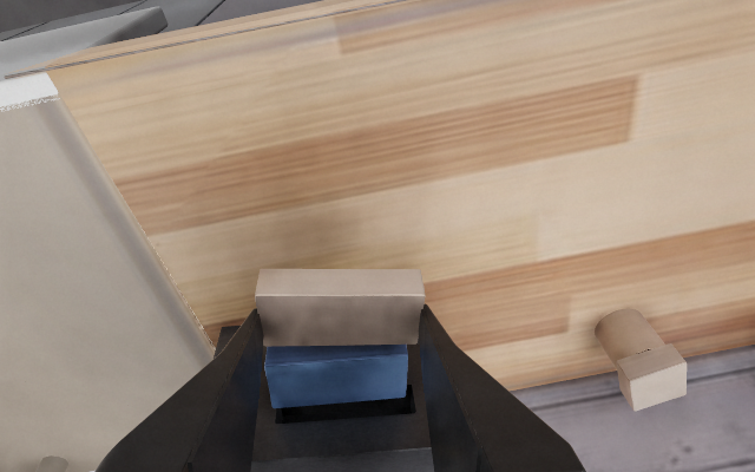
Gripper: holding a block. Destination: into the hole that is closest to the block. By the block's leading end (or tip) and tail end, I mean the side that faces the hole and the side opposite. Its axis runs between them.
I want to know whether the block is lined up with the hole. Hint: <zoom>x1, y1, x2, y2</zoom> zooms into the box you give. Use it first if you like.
<zoom>220, 190, 480, 450</zoom>
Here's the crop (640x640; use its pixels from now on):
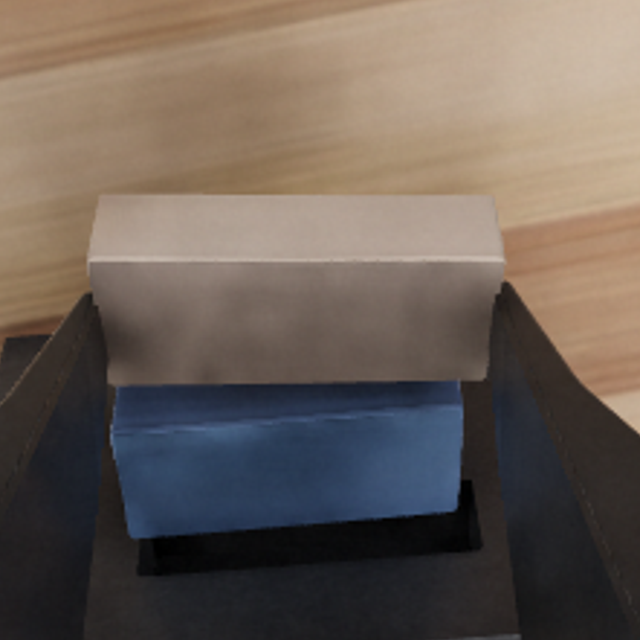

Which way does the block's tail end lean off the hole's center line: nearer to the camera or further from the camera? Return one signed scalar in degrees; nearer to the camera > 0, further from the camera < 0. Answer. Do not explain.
5

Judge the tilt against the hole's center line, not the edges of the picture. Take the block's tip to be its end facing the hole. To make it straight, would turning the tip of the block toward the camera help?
Yes

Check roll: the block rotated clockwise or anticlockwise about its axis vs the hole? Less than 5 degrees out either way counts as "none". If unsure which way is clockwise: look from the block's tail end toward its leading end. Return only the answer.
none

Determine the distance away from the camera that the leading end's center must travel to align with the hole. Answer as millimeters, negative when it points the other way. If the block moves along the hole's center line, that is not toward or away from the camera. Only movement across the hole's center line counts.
-3

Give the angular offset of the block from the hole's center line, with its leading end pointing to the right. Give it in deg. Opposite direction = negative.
-3

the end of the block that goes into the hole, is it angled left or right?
left

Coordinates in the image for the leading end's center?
x=299, y=350

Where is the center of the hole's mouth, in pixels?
x=310, y=526

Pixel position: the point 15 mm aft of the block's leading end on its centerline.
x=299, y=287

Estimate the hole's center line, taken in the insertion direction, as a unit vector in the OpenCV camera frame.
[0.01, 0.82, 0.58]

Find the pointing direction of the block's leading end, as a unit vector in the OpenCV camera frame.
[-0.05, 0.77, 0.64]

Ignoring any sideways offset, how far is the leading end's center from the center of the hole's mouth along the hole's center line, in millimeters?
41 mm

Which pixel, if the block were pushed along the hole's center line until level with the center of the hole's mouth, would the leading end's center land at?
x=311, y=510
